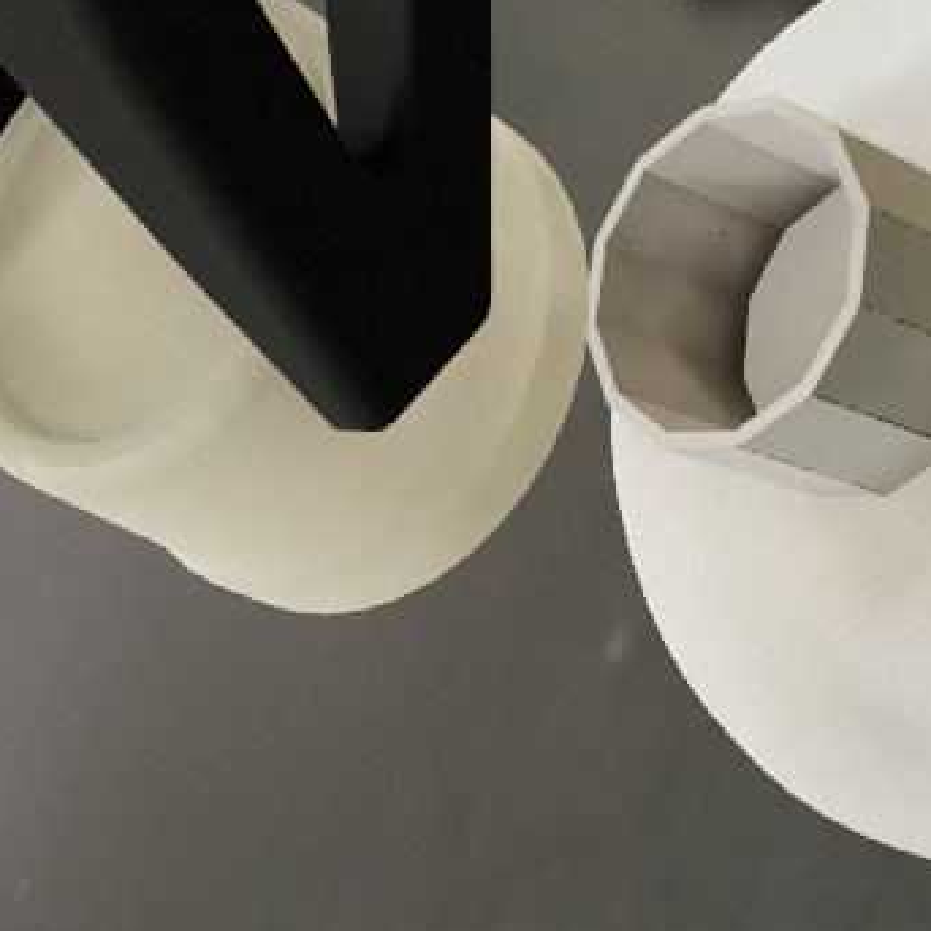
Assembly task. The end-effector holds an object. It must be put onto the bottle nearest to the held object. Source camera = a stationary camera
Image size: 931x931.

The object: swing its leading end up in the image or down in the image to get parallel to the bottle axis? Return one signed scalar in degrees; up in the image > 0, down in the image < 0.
9

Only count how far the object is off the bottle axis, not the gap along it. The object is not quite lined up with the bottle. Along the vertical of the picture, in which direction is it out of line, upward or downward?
Downward

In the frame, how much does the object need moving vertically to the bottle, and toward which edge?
16 mm, toward the top edge

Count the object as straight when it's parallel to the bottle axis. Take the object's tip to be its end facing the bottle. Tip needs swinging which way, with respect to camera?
Toward the camera.

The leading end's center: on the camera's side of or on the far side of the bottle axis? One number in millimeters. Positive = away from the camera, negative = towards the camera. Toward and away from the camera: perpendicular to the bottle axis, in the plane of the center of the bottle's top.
-6

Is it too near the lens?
Yes
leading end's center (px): (366, 350)
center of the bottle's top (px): (718, 270)
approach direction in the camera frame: [0.72, 0.29, 0.63]
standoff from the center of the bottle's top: 38 mm
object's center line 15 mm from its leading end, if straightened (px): (204, 300)
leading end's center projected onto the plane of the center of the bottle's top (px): (705, 457)
